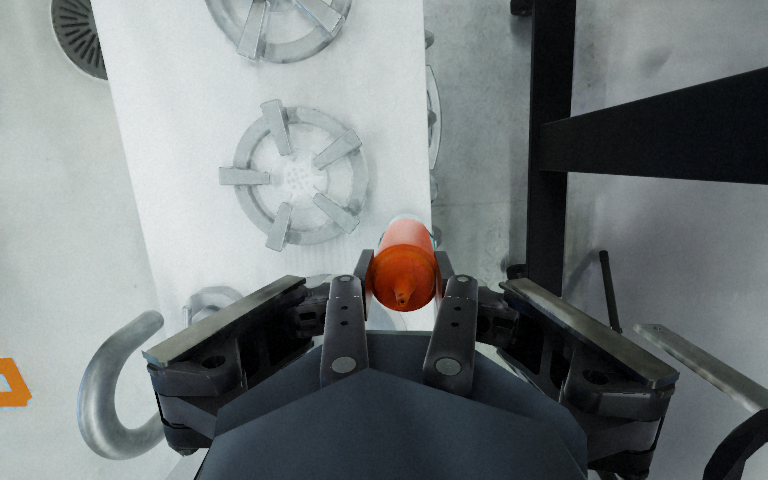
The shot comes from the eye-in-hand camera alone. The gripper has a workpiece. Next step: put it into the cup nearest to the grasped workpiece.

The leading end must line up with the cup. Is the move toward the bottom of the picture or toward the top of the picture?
Down
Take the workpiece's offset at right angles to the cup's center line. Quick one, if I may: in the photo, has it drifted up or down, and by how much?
Up, 14.1 mm
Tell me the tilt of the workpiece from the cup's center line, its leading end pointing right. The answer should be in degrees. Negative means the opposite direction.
1
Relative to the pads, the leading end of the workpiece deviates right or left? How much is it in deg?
1° right
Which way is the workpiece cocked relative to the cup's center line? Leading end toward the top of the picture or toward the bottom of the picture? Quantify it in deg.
1° down
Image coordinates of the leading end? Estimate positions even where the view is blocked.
(406, 240)
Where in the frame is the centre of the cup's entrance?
(406, 250)
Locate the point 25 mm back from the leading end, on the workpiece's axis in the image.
(406, 249)
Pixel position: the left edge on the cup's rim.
(378, 249)
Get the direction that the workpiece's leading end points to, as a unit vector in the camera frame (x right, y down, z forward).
[0.08, -0.22, 0.97]
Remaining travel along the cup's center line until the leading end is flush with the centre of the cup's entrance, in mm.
Hard to tell from nearly end-on: about 10 to 39 mm. A side view would settle it.
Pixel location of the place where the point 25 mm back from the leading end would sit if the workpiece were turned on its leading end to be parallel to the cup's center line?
(406, 249)
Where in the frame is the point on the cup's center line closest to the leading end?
(406, 259)
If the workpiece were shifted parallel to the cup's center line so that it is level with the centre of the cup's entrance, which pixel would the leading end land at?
(406, 233)
